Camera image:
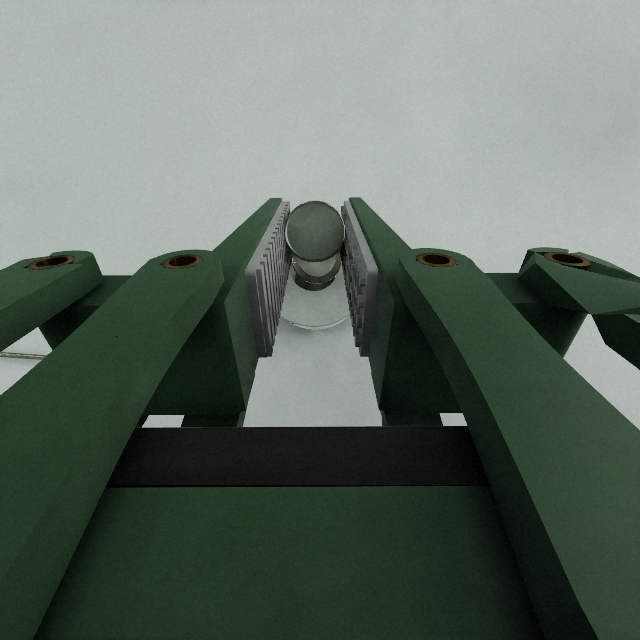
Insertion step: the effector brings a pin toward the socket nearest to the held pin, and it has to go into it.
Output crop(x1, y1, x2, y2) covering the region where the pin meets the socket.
crop(200, 130, 400, 330)
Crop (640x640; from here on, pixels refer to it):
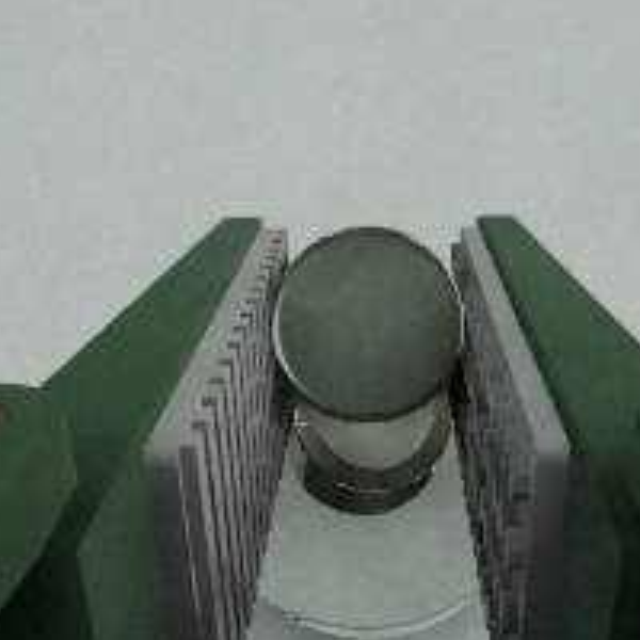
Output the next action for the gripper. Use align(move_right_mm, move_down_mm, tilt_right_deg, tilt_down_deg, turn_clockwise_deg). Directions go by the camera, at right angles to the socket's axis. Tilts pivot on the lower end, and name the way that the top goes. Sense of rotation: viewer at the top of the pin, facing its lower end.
align(-2.2, 0.0, 0, -8, 0)
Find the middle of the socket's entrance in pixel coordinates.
(363, 437)
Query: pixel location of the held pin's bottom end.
(374, 411)
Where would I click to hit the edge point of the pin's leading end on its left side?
(293, 411)
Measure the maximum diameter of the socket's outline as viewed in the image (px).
157 px
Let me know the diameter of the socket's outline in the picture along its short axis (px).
153 px
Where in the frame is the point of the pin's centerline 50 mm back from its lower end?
(369, 354)
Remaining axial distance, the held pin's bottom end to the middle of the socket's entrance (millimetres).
Unclear when looking along the axis: about 5 to 24 mm. A side view would settle it.
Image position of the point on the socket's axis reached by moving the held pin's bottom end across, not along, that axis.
(360, 411)
